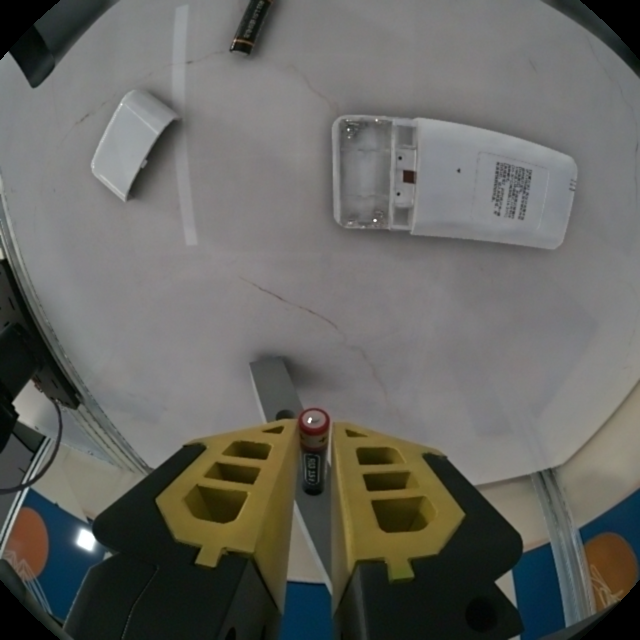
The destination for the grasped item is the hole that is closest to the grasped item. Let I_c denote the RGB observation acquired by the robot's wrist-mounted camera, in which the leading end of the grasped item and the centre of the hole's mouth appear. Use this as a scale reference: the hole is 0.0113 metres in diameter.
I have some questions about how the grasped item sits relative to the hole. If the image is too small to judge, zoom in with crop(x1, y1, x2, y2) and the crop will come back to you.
crop(270, 420, 380, 530)
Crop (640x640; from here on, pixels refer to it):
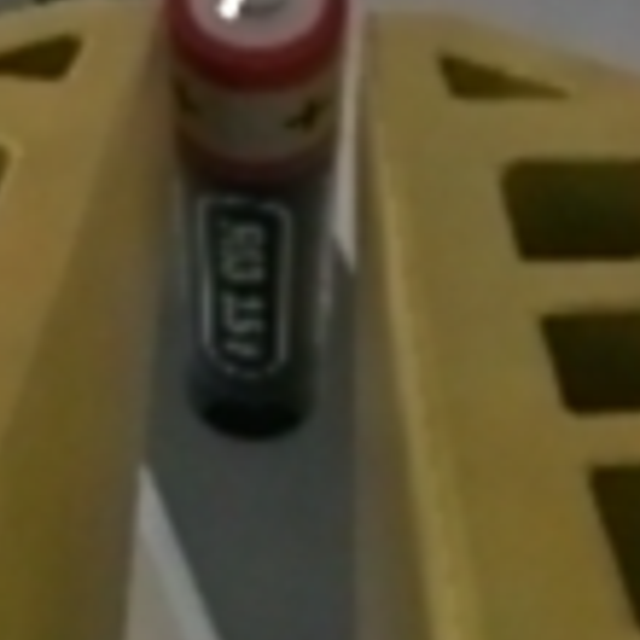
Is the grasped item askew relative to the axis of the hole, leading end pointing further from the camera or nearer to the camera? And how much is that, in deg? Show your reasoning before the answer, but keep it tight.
Leading end at (256, 346)
30 mm back along its center line: (256, 130)
If it were straight, that would be at (266, 159)
The difference has a component of 29.3 px further from the camera
At about 14.15 px/mm, that's 29.3 / 14.15 = 2.1 mm
Its tail end leans asin(2.1 / 30) = 4° that way, so its leading end points nearer to the camera
Answer: 4° nearer
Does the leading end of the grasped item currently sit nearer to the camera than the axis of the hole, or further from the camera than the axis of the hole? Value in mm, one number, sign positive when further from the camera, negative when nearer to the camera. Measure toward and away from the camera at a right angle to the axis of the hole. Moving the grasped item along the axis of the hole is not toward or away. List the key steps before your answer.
Leading end at (256, 346), hole at (253, 379)
Gap along the axis ≈ 10.8 mm
Pushed straight in, it lands at (253, 396)
Its miss has a component of 16.8 px nearer to the camera
Scale that way ≈ 11.14 px/mm
Offset = 16.8 / 11.14 = 1.5 mm
Answer: -1.5
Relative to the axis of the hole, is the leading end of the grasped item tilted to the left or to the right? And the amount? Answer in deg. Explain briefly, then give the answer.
Leading end at (256, 346)
30 mm back along its center line: (256, 130)
If it were straight, that would be at (266, 159)
The difference has a component of 11.3 px to the left
At about 16.79 px/mm, that's 11.3 / 16.79 = 0.7 mm
Its tail end leans asin(0.7 / 30) = 1° that way, so its leading end points to the right
Answer: 1° right
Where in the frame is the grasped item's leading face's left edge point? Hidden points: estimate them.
(187, 343)
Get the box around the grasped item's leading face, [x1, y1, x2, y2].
[187, 289, 325, 406]
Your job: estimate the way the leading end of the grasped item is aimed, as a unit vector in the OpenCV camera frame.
[-0.02, 0.85, 0.52]
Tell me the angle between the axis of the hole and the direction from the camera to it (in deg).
21
